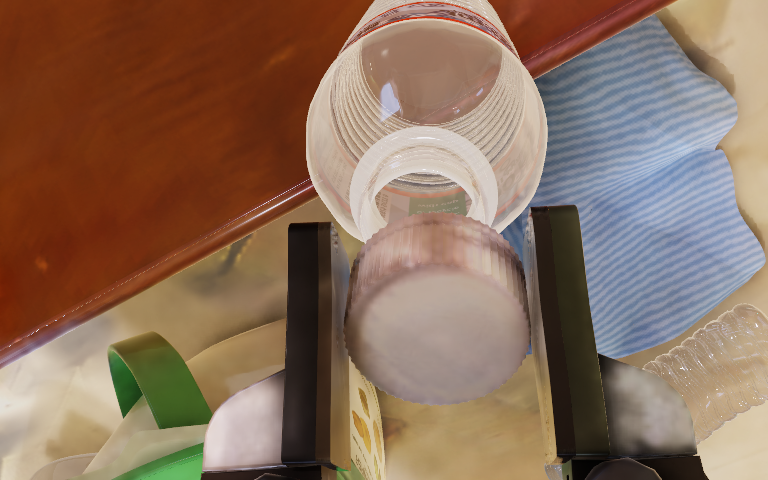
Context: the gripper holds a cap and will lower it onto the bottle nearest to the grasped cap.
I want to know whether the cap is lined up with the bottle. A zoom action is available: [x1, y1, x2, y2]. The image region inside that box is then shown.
[240, 140, 580, 480]
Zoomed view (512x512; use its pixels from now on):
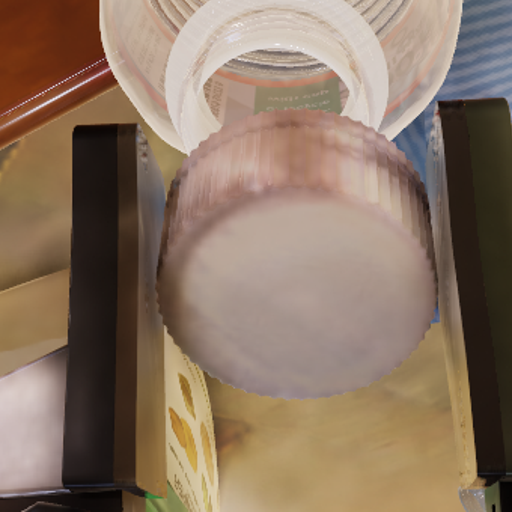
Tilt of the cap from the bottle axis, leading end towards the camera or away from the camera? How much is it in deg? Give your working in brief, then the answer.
Leading end at (296, 219)
10 mm back along its center line: (295, 272)
If it were straight, that would be at (296, 261)
The difference has a component of 11.6 px away from the camera
At about 8.1 px/mm, that's 11.6 / 8.1 = 1.4 mm
Its rear end leans asin(1.4 / 10) = 8° that way, so its leading end points towards the camera
Answer: 8° towards
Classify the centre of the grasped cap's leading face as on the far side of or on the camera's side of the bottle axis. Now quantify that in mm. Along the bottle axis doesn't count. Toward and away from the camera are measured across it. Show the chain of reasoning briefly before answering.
Leading end at (296, 219), bottle at (274, 126)
Gap along the axis ≈ 21.3 mm
Pushed straight on, it lands at (295, 146)
Its miss has a component of 19.1 px away from the camera
Scale that way ≈ 6.93 px/mm
Offset = 19.1 / 6.93 = 2.8 mm
Answer: 2.8 mm to the far side
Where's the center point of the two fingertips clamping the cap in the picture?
(288, 137)
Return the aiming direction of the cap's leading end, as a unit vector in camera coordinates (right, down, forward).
[0.06, -0.53, 0.85]
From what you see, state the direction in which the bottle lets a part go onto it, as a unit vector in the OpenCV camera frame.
[0.06, -0.40, 0.91]
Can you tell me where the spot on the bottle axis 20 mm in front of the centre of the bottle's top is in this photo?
(271, 192)
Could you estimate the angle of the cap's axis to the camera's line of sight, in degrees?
35
